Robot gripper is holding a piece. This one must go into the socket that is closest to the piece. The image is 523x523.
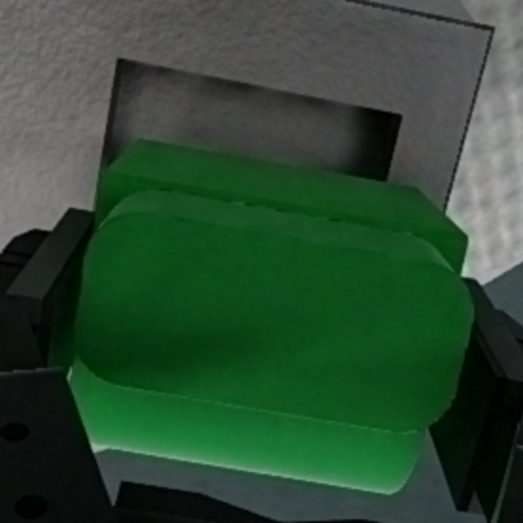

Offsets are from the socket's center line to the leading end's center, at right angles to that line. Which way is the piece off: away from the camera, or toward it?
away

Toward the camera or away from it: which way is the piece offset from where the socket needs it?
Away

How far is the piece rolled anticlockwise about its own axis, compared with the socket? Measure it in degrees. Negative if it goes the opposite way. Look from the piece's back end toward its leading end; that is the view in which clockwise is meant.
1

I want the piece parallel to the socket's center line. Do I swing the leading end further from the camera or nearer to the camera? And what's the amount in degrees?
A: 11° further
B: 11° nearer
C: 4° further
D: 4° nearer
D
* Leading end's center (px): [254, 292]
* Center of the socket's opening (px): [234, 217]
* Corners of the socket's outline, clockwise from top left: [116, 57], [403, 114], [341, 363], [76, 313]
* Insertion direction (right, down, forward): [0.00, -0.22, 0.97]
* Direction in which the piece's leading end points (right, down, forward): [-0.01, -0.15, 0.99]
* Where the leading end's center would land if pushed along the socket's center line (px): [254, 279]
